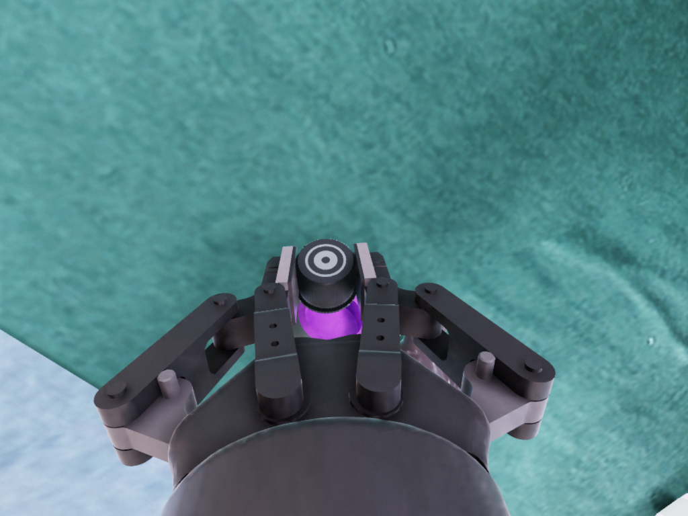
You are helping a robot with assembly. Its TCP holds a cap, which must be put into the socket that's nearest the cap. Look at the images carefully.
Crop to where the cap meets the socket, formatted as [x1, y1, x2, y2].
[250, 220, 400, 370]
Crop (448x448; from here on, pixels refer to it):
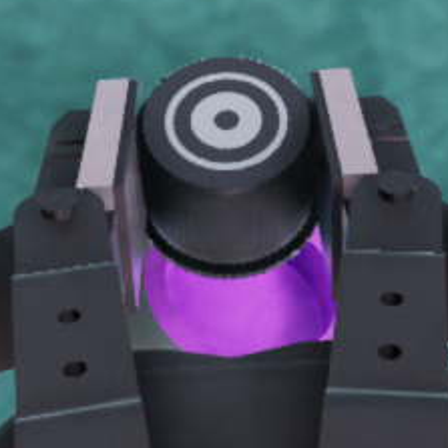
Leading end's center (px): [229, 198]
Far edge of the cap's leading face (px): [253, 126]
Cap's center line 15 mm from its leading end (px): [227, 146]
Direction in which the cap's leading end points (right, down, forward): [-0.01, 0.61, 0.79]
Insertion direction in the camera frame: [-0.23, 0.67, 0.70]
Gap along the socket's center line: 24.7 mm
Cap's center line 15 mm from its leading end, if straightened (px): [248, 140]
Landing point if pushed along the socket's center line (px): [203, 281]

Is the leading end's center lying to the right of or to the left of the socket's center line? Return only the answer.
Left

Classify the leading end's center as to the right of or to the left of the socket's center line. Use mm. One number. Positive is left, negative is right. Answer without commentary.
8.8

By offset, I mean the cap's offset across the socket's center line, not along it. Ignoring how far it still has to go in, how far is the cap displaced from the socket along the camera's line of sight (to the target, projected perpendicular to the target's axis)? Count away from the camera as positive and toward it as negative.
-3.2 mm

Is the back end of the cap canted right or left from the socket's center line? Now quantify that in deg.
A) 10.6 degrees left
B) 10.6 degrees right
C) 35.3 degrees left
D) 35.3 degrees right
A

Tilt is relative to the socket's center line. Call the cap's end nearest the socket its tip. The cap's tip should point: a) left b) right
a

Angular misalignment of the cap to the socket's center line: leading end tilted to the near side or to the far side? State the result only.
Far side

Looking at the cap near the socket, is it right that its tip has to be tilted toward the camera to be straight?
Yes
